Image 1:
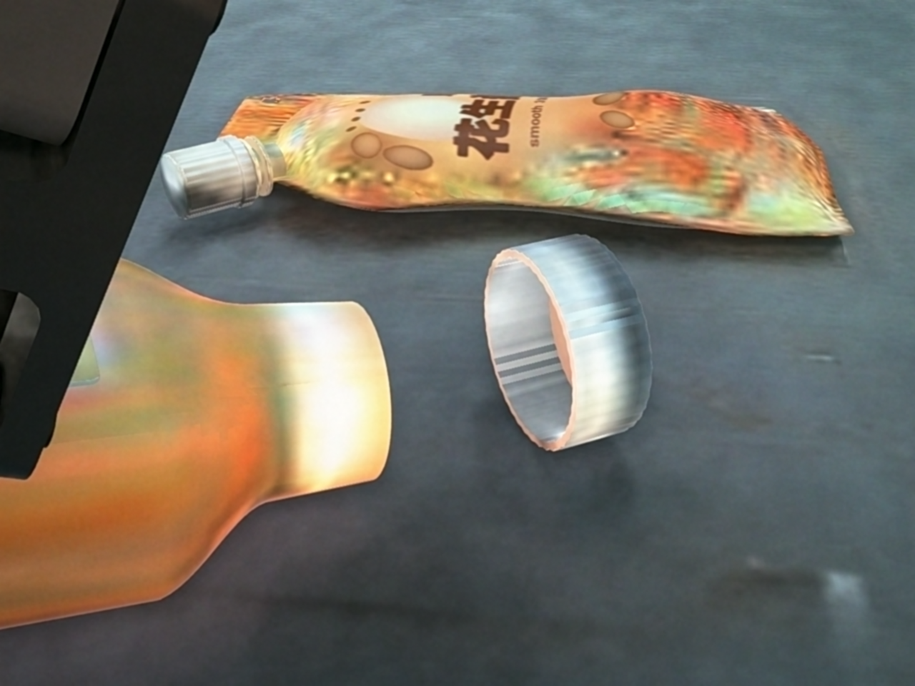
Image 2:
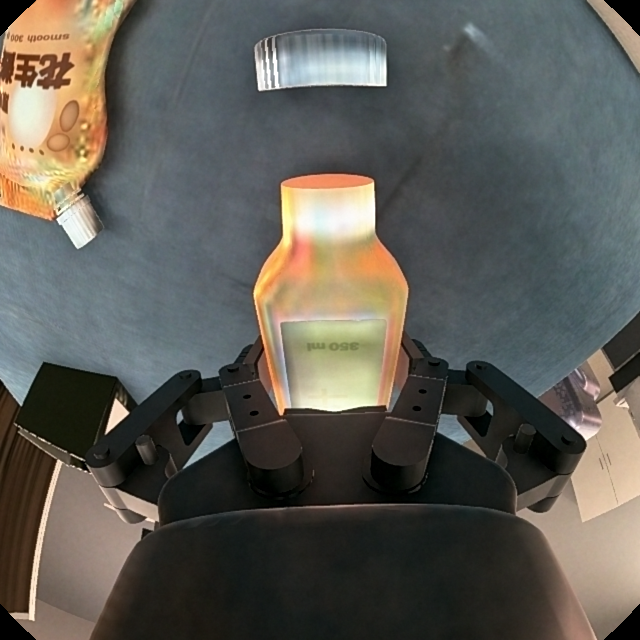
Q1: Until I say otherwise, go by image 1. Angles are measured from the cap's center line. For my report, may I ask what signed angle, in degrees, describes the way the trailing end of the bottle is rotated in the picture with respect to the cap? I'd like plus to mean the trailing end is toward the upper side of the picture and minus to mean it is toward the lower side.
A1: +7°

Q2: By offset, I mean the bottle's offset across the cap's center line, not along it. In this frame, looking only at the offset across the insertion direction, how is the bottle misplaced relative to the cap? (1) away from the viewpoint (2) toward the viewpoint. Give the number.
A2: 2

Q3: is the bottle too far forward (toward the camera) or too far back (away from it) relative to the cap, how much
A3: too far forward, 0.6 mm

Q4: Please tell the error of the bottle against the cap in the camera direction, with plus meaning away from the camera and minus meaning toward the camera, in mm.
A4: -0.6 mm

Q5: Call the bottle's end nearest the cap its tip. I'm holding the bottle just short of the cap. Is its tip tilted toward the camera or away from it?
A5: Away from the camera.

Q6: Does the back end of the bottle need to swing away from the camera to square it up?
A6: Yes
